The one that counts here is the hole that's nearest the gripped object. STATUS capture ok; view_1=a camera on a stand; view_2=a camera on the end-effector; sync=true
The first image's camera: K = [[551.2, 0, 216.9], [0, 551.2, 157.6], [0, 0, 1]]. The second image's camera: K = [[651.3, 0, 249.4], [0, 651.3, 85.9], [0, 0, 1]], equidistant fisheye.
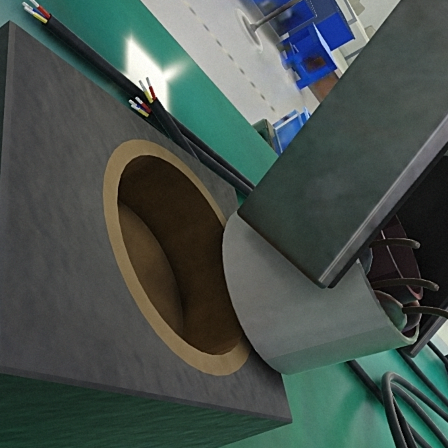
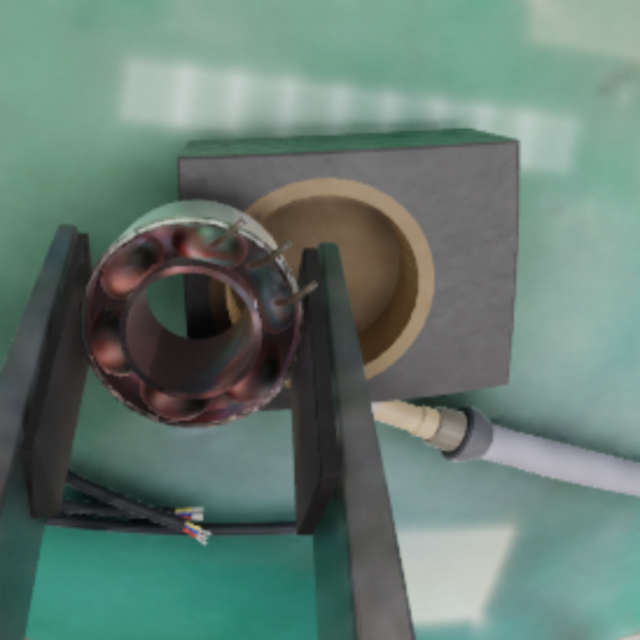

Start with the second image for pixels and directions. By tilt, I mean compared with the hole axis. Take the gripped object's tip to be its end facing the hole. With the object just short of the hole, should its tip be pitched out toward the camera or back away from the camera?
Out toward the camera
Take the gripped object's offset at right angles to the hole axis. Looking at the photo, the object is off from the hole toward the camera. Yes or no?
Yes
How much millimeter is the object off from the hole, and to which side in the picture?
31 mm to the left
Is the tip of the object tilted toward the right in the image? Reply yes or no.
no
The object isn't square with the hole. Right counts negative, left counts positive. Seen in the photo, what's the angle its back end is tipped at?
-2°
